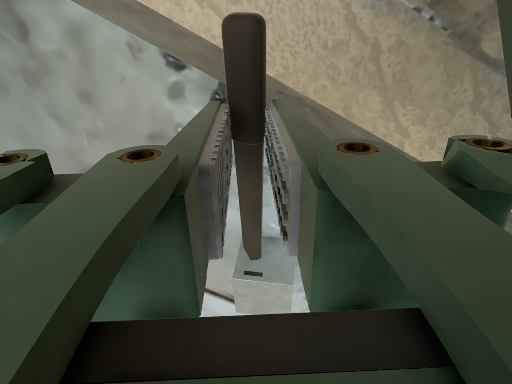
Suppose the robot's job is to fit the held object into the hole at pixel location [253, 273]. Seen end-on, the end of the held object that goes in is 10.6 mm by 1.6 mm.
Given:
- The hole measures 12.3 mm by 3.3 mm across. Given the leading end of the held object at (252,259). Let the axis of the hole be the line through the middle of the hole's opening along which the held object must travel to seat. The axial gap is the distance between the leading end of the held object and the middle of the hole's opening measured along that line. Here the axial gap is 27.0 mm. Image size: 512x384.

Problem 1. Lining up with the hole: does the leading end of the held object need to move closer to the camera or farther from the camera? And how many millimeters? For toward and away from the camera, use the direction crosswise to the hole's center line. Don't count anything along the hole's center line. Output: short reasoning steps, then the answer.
Leading end at (252,259), hole at (253,273)
Gap along the axis ≈ 27.0 mm
Pushed straight in, it lands at (253,287)
Its miss has a component of 13.6 px closer to the camera
Scale that way ≈ 1.36 px/mm
Offset = 13.6 / 1.36 = 10.0 mm
Final answer: 10.0 mm farther

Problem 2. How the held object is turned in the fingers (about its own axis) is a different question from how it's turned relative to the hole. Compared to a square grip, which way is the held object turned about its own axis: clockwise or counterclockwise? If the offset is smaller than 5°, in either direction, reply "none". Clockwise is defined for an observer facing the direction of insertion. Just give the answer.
clockwise

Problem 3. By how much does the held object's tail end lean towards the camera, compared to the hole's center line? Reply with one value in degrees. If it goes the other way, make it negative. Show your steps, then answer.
If it were straight, the held object would be seen about 38° from end-on
It's seen about 39° from end-on
Its tail end leans 39 - 38 = 1° farther from the camera, so its leading end points closer to the camera
Final answer: -1

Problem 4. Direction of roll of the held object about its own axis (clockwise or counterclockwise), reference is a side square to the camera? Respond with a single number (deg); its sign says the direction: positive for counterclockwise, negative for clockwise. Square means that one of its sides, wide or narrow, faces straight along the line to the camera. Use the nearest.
-21

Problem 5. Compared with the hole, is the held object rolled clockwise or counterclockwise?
clockwise

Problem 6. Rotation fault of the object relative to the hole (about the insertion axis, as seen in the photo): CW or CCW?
CW
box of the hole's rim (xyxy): [243, 270, 263, 276]
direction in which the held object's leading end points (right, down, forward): [0.02, 0.78, 0.63]
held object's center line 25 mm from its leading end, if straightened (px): (251,229)
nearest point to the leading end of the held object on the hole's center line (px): (252,246)
